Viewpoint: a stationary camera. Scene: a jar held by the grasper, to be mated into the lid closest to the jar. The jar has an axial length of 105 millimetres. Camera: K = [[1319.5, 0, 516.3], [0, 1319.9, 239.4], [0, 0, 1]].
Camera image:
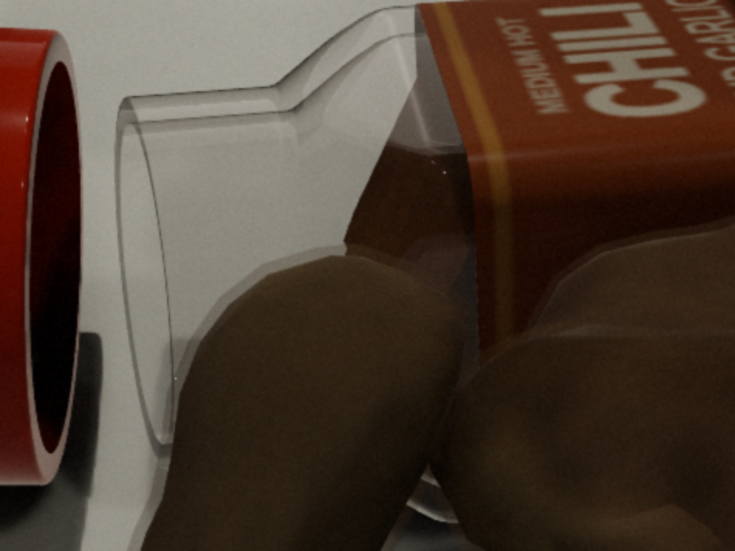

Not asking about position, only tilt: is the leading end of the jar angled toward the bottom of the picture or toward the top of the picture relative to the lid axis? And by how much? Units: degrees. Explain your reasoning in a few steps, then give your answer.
Leading end at (145, 282)
30 mm back along its center line: (435, 254)
If it were straight, that would be at (434, 289)
The difference has a component of 34.8 px toward the top of the picture
At about 9.37 px/mm, that's 34.8 / 9.37 = 3.7 mm
Its tail end leans asin(3.7 / 30) = 7° that way, so its leading end points toward the bottom of the picture
So: 7° down

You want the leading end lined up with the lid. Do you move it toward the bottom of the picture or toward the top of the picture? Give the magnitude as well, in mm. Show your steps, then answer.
Leading end at (145, 282), lid at (56, 256)
Gap along the axis ≈ 8.3 mm
Pushed straight in, it lands at (59, 281)
Its miss has a component of 24.6 px toward the bottom of the picture
Scale that way ≈ 10.01 px/mm
Offset = 24.6 / 10.01 = 2.5 mm
So: 2.5 mm up

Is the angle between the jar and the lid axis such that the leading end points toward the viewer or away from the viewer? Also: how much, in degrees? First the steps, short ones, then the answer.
If it were straight, the jar would be seen about 87° from end-on
It's seen about 84° from end-on
Its tail end leans 87 - 84 = 3° toward the viewer, so its leading end points away from the viewer
So: 3° away

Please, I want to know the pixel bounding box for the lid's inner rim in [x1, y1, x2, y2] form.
[27, 60, 78, 451]

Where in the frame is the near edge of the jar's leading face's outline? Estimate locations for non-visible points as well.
(120, 285)

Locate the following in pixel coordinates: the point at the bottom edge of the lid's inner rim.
(49, 453)

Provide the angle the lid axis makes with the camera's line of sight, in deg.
83

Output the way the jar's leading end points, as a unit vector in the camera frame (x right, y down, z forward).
[-0.98, 0.10, -0.16]
